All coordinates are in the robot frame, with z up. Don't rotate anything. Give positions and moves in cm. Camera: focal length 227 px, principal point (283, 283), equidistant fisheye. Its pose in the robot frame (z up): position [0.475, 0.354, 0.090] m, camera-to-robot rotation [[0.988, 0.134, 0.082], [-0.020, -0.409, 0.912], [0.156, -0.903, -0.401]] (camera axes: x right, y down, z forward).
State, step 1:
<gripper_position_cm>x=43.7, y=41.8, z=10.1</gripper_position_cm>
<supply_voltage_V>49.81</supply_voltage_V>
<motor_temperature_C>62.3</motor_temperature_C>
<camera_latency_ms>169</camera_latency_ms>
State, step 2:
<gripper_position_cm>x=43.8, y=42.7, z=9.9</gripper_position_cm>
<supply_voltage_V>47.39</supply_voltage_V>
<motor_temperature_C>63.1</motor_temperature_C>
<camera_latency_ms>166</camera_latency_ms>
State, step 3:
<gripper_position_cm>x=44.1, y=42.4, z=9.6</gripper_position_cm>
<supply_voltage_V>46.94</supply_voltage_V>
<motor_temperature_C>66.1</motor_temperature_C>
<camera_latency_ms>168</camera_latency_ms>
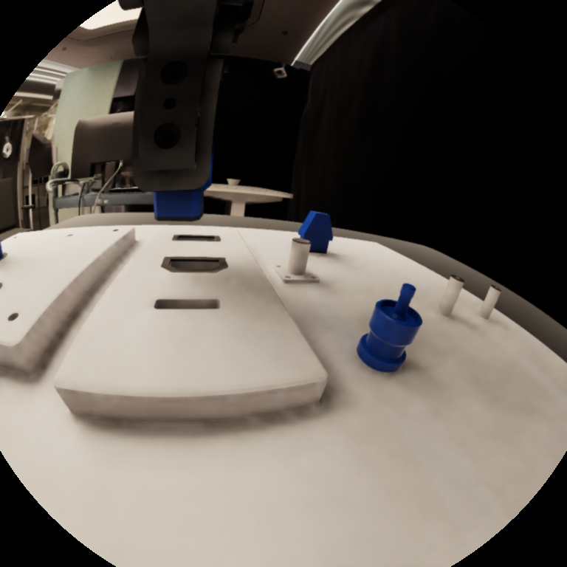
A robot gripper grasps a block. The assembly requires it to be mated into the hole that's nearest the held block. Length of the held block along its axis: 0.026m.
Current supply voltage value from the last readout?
46.94 V
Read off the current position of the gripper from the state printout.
x=44.1, y=42.4, z=9.6
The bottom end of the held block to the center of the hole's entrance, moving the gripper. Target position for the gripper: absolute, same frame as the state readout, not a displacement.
x=44.8, y=42.3, z=8.0
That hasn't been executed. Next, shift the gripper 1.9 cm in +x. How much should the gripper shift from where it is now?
x=1.9, y=0.0, z=0.0
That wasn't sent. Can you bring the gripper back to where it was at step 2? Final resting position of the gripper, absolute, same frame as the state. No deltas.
x=43.8, y=42.7, z=9.9
